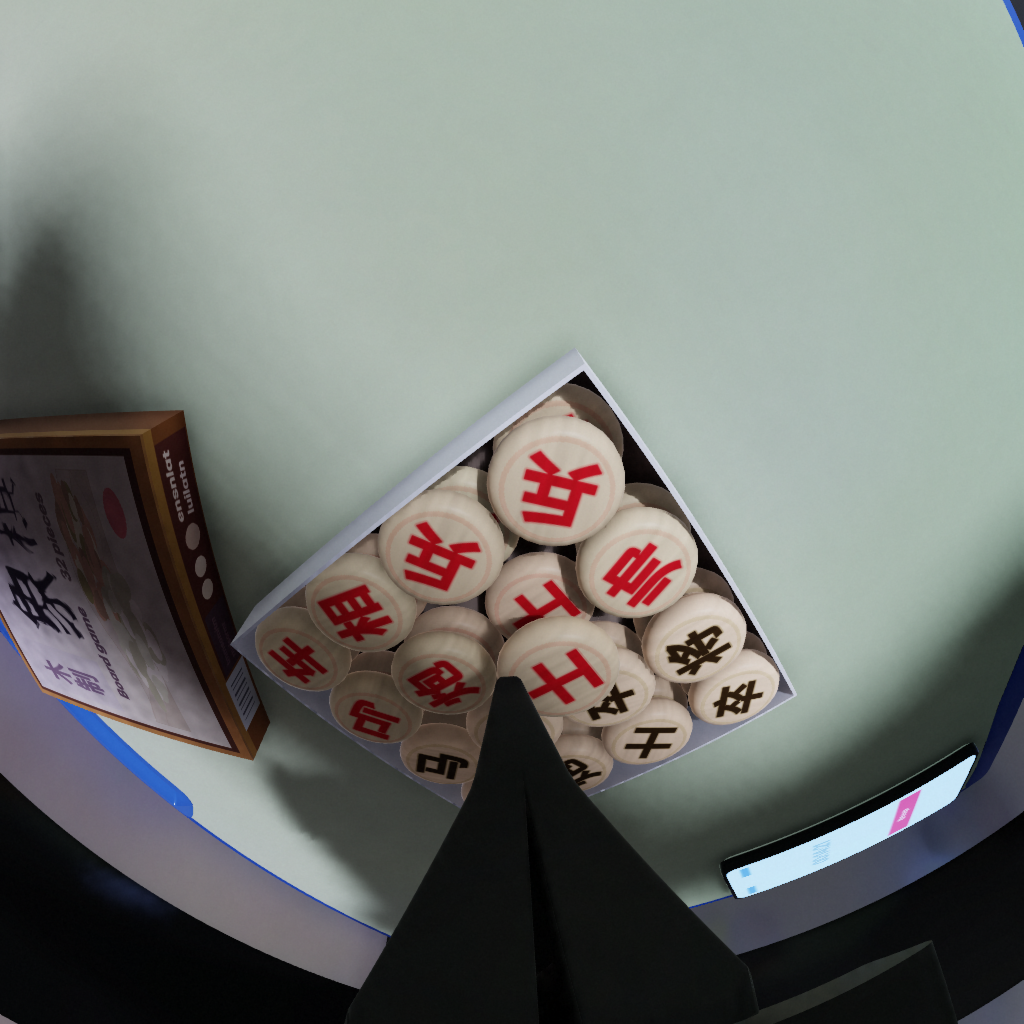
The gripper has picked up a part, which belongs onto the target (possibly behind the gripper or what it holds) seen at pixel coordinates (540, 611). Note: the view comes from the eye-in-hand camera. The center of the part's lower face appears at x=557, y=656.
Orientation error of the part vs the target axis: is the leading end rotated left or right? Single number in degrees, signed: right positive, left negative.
-1

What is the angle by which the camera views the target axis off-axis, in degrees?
39°

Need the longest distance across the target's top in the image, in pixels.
105 px

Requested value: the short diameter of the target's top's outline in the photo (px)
81 px

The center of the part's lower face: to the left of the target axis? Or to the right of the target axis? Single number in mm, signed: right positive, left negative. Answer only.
3.2

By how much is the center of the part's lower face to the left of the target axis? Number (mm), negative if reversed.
-3.2

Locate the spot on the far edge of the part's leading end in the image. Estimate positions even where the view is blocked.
x=559, y=695

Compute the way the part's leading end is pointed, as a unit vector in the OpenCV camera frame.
[0.00, -0.42, 0.91]

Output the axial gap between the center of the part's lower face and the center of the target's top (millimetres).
11.0 mm

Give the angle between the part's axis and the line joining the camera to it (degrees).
41°

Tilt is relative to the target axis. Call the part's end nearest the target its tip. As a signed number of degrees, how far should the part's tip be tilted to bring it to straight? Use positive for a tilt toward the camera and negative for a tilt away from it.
+3°

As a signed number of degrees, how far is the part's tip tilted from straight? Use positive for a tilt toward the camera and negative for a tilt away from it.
-3°

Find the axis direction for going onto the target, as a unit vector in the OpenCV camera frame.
[0.02, -0.47, 0.88]

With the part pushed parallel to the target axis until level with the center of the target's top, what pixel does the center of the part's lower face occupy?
x=554, y=625

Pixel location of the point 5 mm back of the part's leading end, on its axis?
x=558, y=671

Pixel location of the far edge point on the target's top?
x=543, y=649

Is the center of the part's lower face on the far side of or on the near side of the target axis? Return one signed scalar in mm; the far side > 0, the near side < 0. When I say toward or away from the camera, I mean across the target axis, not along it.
4.5

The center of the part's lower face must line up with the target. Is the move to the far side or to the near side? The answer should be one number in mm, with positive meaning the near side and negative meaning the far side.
4.5
